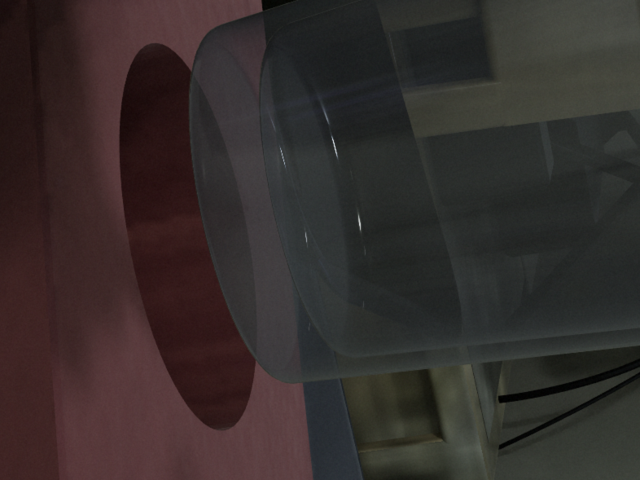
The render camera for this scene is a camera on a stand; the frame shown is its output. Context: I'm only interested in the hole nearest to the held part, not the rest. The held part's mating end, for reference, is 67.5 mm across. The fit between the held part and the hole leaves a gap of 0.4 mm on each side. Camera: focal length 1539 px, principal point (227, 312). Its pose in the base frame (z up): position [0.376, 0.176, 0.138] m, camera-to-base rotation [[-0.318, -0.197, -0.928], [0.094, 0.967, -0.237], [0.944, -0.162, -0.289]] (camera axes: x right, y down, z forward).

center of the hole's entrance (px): (195, 236)
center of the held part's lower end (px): (249, 207)
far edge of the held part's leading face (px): (290, 200)
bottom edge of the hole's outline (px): (231, 427)
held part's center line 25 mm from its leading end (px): (385, 178)
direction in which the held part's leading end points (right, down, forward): [-0.94, 0.18, 0.29]
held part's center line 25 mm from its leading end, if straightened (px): (386, 180)
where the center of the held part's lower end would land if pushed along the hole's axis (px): (202, 216)
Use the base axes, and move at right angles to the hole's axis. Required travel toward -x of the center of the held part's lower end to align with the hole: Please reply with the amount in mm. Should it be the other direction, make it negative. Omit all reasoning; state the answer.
-5
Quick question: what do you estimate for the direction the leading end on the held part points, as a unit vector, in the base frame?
[-0.01, 0.02, -1.00]
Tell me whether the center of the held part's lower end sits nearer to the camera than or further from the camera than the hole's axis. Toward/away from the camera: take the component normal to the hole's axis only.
further
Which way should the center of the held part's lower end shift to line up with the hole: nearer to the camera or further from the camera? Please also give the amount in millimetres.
7 mm nearer
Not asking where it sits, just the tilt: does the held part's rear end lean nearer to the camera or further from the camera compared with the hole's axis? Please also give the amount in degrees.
0.0°
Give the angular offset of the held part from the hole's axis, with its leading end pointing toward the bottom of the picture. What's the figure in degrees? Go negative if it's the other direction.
+1.0
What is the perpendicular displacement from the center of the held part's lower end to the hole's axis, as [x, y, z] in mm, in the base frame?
[5.3, 5.2, 0.0]
